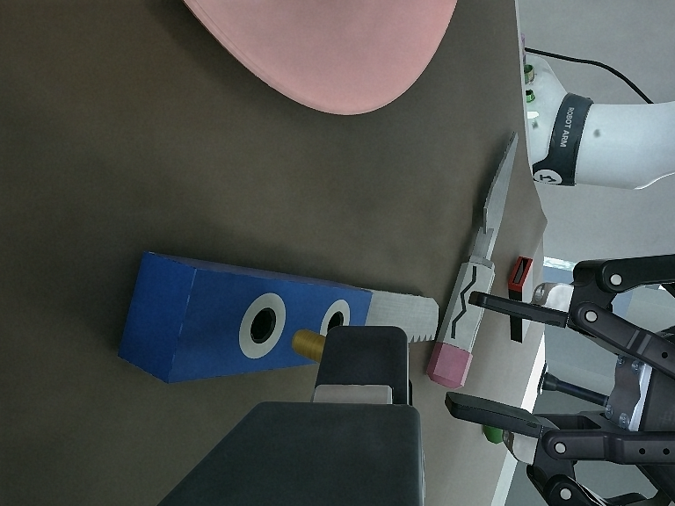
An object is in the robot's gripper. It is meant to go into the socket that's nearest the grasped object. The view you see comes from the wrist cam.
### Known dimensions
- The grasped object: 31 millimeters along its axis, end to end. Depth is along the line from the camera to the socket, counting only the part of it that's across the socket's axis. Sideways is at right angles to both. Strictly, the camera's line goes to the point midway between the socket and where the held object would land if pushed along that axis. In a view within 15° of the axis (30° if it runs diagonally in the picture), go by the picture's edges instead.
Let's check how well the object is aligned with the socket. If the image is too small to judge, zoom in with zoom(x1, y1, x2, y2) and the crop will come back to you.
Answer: zoom(220, 280, 340, 400)
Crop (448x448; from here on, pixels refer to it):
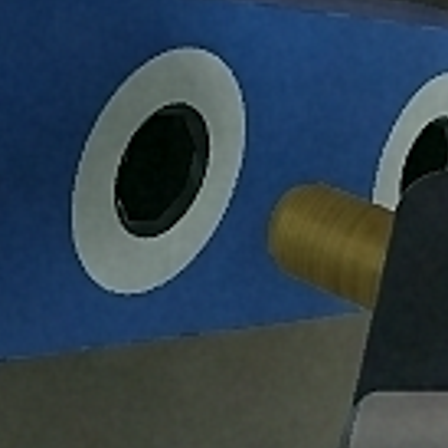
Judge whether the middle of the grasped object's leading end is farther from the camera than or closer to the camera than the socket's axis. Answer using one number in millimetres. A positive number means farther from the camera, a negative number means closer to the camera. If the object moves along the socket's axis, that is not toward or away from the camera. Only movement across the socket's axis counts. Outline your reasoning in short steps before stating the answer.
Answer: Leading end at [288, 221], socket at [163, 169]
Gap along the axis ≈ 9.4 mm
Pushed straight in, it lands at [204, 188]
Its miss has a component of 44.5 px farther from the camera
Scale that way ≈ 7.06 px/mm
Offset = 44.5 / 7.06 = 6.3 mm
=> 6.3
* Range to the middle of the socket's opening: 14.5 cm
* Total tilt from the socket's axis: 1 degree
